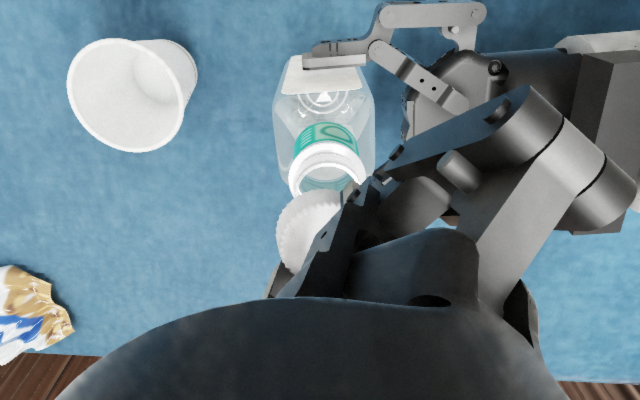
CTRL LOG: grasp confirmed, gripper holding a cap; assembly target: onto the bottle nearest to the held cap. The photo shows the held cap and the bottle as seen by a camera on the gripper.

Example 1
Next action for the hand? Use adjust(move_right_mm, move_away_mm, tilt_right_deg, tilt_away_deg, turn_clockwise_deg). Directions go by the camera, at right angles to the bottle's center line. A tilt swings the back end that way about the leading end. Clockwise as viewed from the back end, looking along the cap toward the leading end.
adjust(3.8, -4.8, -11, 3, 0)

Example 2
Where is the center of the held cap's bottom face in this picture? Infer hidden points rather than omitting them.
(319, 228)

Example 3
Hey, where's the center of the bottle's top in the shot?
(327, 193)

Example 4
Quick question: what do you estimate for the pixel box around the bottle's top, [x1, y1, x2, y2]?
[294, 162, 361, 222]

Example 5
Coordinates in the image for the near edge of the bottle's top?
(327, 162)

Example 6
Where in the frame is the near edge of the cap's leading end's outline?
(318, 187)

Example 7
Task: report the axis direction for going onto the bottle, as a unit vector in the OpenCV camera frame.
[0.00, -0.47, 0.88]

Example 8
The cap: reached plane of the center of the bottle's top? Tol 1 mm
No

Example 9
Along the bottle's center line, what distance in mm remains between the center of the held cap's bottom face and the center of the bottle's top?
22.1 mm

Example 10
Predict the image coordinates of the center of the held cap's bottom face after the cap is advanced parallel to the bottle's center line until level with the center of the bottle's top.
(319, 203)
